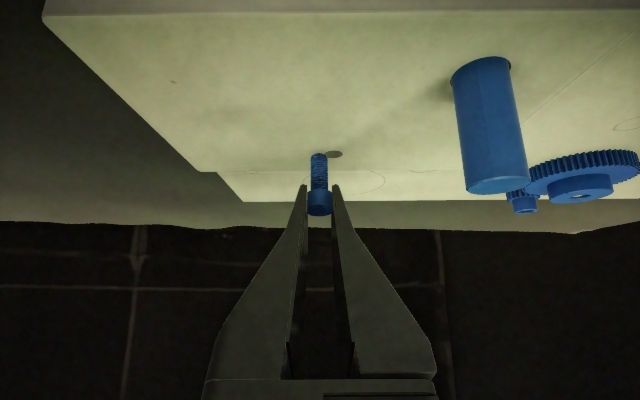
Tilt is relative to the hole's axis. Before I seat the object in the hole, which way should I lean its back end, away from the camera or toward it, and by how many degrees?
Away from the camera, by 12 degrees.
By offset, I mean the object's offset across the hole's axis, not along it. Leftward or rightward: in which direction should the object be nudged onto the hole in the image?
Rightward
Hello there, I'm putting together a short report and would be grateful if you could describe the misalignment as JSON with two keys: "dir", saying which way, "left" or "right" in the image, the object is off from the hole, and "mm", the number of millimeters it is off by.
{"dir": "left", "mm": 7.1}
